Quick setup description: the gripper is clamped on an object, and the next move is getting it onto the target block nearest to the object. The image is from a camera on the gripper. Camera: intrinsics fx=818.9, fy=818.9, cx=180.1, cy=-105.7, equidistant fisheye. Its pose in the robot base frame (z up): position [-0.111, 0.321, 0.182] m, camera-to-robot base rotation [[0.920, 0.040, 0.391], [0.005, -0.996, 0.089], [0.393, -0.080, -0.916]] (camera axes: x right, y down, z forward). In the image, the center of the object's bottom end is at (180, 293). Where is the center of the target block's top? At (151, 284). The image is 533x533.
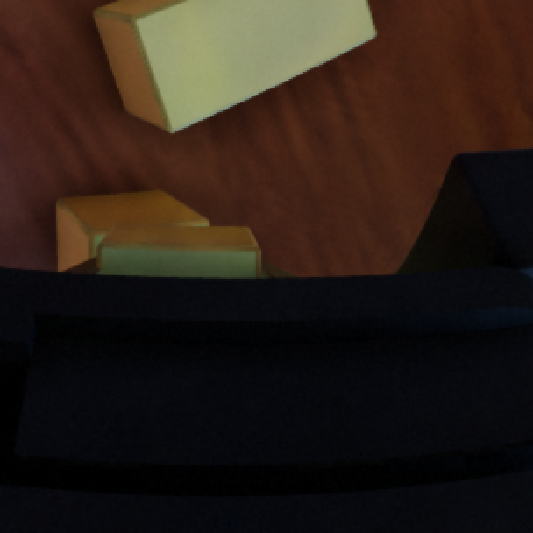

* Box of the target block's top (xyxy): [88, 217, 211, 349]
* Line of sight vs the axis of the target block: 30°
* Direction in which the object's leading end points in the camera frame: [0.00, 0.26, 0.97]
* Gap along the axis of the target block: 16.3 mm
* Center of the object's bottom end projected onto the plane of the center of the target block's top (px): (152, 268)
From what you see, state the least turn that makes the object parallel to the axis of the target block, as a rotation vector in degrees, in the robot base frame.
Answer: [10, 23, 0]
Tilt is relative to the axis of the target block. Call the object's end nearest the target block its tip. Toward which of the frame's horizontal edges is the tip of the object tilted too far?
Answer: Toward the bottom edge
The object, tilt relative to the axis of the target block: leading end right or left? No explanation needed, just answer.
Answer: Right
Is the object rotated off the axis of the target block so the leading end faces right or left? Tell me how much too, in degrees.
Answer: Right, 23°
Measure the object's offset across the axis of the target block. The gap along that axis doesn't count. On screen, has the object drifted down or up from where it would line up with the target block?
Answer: Up
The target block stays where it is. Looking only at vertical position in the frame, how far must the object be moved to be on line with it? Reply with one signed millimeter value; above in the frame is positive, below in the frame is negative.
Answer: -4.1 mm
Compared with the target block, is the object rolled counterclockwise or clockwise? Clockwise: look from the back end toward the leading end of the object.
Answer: Clockwise
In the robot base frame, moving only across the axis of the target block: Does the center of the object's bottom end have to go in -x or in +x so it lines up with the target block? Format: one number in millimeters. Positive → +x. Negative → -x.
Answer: -0.2
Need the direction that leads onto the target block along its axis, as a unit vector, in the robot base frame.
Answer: [0.00, 0.00, -1.00]
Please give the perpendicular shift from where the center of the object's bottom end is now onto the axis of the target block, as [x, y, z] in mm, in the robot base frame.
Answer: [-0.2, -4.1, 0.0]
